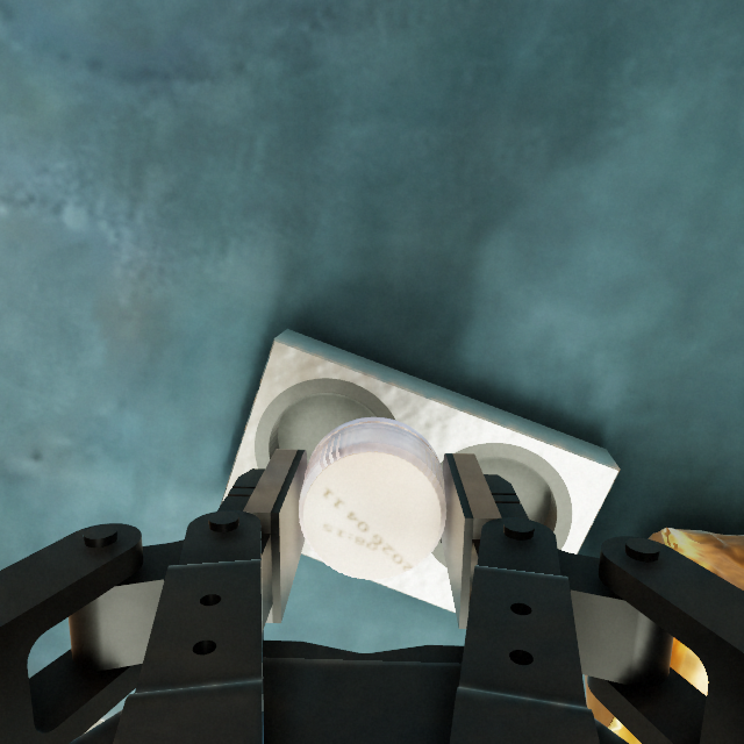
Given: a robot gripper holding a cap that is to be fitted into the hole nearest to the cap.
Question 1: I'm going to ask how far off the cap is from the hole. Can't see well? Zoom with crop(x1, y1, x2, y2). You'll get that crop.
crop(220, 290, 570, 640)
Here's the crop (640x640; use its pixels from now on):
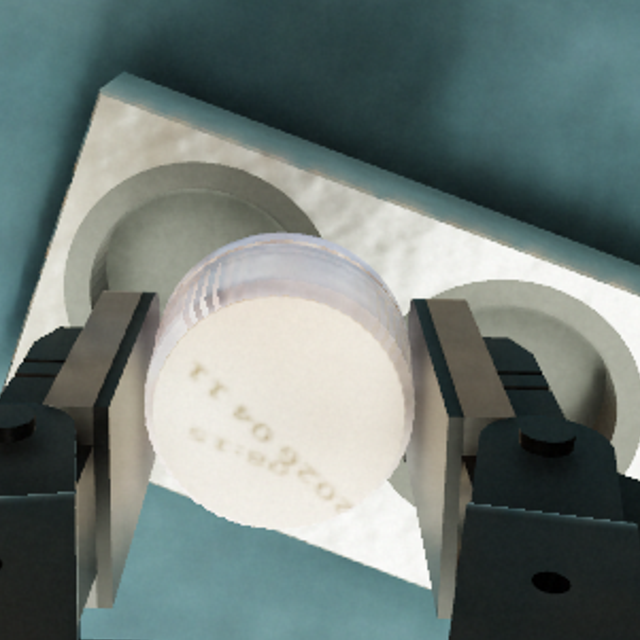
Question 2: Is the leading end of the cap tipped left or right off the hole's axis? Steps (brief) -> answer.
Leading end at (282, 352)
10 mm back along its center line: (281, 384)
If it were straight, that would be at (274, 385)
The difference has a component of 6.3 px right
At about 8.17 px/mm, that's 6.3 / 8.17 = 0.8 mm
Its tail end leans asin(0.8 / 10) = 5° that way, so its leading end points left
Final answer: Left
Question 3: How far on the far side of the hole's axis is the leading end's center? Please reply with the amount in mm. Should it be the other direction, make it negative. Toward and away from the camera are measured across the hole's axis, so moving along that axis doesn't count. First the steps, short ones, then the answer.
Leading end at (282, 352), hole at (199, 296)
Gap along the axis ≈ 22.4 mm
Pushed straight in, it lands at (298, 292)
Its miss has a component of 38.3 px toward the camera
Scale that way ≈ 6.22 px/mm
Offset = 38.3 / 6.22 = 6.2 mm
Final answer: -6.2
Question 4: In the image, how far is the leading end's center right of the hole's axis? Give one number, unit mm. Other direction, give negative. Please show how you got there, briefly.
Leading end at (282, 352), hole at (199, 296)
Gap along the axis ≈ 22.4 mm
Pushed straight in, it lands at (298, 292)
Its miss has a component of 91.5 px right
Scale that way ≈ 6.67 px/mm
Offset = 91.5 / 6.67 = 13.7 mm
Final answer: 13.7
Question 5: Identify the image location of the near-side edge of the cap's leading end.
(325, 239)
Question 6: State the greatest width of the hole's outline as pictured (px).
223 px
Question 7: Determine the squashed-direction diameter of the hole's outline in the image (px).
207 px
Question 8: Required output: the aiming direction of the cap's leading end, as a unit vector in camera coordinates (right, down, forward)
[0.02, -0.22, 0.98]
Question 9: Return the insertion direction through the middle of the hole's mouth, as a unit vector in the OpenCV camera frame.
[0.11, -0.23, 0.97]
